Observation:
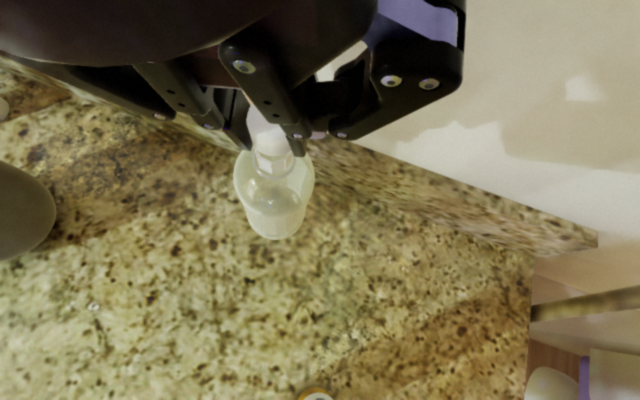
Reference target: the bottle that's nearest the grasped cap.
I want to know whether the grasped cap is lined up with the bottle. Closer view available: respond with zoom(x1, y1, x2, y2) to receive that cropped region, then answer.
zoom(220, 110, 320, 210)
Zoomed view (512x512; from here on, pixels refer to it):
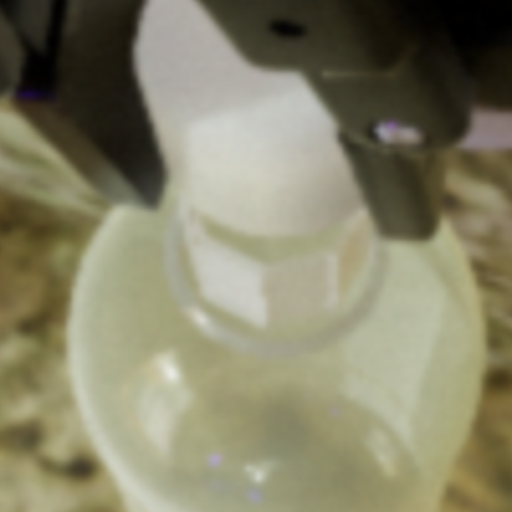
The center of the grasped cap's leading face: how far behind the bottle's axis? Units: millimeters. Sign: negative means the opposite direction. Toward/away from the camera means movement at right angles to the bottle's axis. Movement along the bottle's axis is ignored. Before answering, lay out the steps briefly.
Leading end at [284, 132], bottle at [274, 187]
Gap along the axis ≈ 2.6 mm
Pushed straight on, it lands at [284, 143]
Its miss has a component of 43.6 px away from the viewer
Scale that way ≈ 7.73 px/mm
Offset = 43.6 / 7.73 = 5.6 mm
Answer: 5.6
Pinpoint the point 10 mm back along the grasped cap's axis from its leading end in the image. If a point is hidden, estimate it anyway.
[273, 79]
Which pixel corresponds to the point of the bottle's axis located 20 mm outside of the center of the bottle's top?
[270, 95]
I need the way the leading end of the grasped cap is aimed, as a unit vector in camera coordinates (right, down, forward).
[-0.02, 0.38, 0.93]
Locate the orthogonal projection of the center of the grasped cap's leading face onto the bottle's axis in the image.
[274, 176]
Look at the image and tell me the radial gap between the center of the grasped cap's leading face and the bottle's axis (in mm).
5.8 mm
